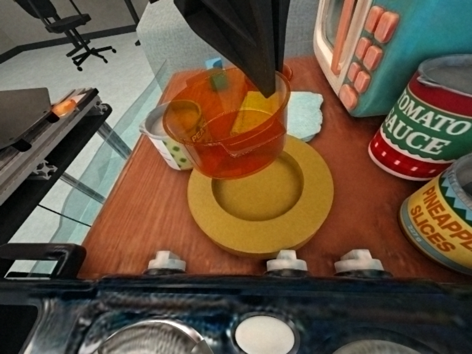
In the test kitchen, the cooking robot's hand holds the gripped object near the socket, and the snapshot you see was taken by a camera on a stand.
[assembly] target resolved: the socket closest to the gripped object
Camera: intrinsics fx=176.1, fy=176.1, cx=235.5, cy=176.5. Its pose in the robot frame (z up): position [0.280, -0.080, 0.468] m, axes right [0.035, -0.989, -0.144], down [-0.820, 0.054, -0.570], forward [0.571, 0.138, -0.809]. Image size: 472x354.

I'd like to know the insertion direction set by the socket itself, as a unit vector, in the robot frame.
[0.00, 0.00, -1.00]

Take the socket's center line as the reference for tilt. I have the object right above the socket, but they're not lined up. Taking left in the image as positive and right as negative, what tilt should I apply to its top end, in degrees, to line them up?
-4.8°

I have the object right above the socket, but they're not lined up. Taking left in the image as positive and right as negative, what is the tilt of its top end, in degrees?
4.8°

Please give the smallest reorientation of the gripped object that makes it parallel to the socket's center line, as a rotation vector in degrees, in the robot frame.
[5, -1, 0]

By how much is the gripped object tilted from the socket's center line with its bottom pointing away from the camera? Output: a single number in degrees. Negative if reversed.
-1.5

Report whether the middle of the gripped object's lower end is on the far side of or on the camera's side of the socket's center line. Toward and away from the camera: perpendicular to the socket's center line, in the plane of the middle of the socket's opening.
far side

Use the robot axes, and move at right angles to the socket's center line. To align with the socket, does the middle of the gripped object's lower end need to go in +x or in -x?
-x
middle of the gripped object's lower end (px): (235, 139)
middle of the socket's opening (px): (255, 177)
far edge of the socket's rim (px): (250, 145)
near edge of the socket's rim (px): (263, 221)
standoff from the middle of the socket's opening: 39 mm
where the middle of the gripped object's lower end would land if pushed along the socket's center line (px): (240, 167)
